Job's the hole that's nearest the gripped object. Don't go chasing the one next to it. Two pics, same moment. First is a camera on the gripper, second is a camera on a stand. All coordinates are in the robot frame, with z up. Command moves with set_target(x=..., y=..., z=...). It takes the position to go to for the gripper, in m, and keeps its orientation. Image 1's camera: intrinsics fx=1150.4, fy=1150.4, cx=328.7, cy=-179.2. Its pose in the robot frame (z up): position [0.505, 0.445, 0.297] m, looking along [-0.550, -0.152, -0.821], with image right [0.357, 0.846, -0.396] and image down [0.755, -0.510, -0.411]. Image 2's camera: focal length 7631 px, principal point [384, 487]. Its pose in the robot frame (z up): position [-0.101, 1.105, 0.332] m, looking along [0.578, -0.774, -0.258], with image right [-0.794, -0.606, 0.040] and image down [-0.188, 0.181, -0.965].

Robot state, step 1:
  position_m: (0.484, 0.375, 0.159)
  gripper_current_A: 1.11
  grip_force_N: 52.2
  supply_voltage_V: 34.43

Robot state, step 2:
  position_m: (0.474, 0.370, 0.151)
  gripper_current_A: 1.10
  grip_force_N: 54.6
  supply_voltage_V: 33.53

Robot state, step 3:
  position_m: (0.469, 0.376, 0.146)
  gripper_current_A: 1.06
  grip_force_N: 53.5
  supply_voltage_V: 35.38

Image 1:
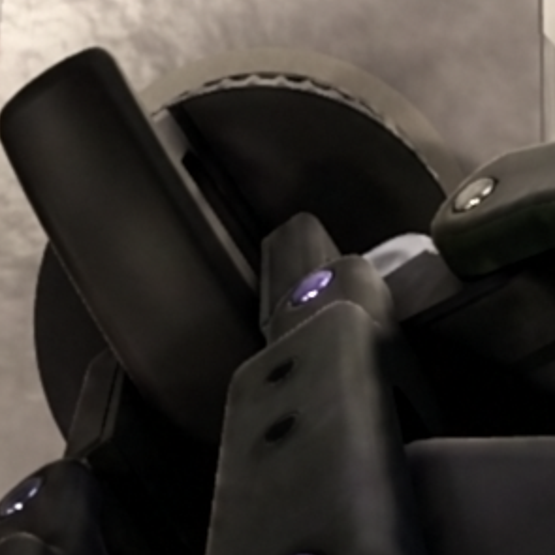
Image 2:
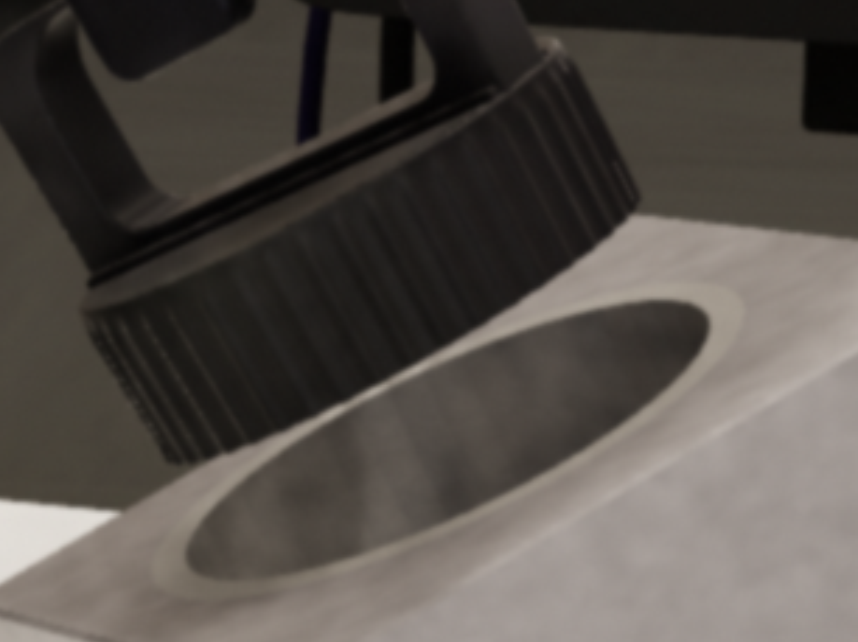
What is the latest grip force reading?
53.5 N
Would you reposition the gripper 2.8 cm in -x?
set_target(x=0.441, y=0.376, z=0.146)
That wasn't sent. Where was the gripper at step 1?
(0.484, 0.375, 0.159)
